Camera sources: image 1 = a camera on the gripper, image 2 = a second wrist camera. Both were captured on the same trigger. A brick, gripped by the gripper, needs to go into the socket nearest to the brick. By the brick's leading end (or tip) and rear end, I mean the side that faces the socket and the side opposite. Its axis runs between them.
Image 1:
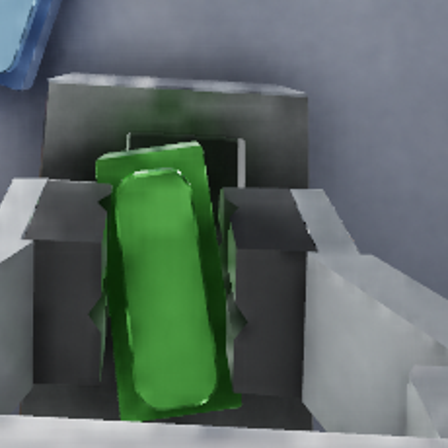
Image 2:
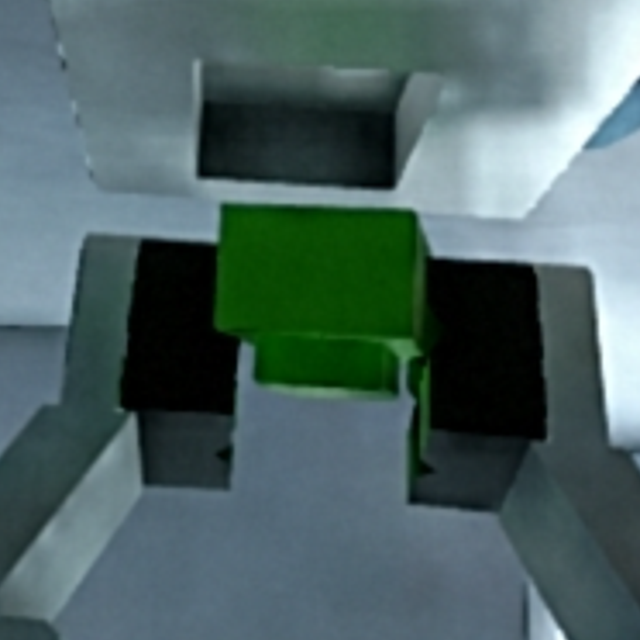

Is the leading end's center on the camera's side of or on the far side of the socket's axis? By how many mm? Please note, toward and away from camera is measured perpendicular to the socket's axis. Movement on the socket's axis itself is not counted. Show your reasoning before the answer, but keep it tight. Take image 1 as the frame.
Image 1: leading end at (163, 257), socket at (182, 248)
Image 2: leading end at (336, 232), socket at (306, 133)
Let g be the gap along the axis, d the offset away from image 1's camera, and s the offset to the right in image 1
s ≈ -3.1 mm
In image 1 it looks 1.0 mm out along the axis: 0.3 g + 0.95 d + 0.05 s = 1.0
In image 2 it looks 8.8 mm out along the axis: 0.95 g - 0.3 d + 0.01 s = 8.8
Solving: g = 8.8 mm, d = -1.6 mm
=> Camera's side, 1.6 mm
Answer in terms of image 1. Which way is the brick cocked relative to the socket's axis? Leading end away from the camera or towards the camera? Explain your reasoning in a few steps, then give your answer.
Leading end at (163, 257)
10 mm back along its center line: (164, 275)
If it were straight, that would be at (163, 283)
The difference has a component of 8.6 px towards the camera
At about 8.21 px/mm, that's 8.6 / 8.21 = 1.0 mm
Its rear end leans asin(1.0 / 10) = 6° that way, so its leading end points away from the camera
=> Away
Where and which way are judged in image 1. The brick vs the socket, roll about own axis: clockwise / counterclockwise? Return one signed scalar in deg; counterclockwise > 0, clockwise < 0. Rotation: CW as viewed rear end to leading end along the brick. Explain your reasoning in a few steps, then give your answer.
Across its leading end, its midline runs from (111, 264) to (215, 250)
Matched to the socket, that would run from (111, 253) to (216, 261)
So it's rolled about 11° counterclockwise
=> 11
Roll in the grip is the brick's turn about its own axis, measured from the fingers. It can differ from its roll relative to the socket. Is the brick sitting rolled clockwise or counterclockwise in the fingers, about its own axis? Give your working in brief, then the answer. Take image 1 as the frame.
Across its leading end, its midline runs from (111, 264) to (215, 250)
Square in the fingers, that would run from (111, 255) to (216, 259)
So it's rolled about 9° counterclockwise
=> Counterclockwise
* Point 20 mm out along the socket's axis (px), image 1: (187, 300)
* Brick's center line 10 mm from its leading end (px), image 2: (332, 345)
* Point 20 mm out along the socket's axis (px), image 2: (297, 354)
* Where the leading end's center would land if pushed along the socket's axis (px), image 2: (339, 139)
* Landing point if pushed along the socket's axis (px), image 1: (163, 238)
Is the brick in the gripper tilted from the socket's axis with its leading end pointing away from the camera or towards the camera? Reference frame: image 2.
Towards
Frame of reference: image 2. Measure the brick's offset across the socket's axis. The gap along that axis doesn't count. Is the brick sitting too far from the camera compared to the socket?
Yes
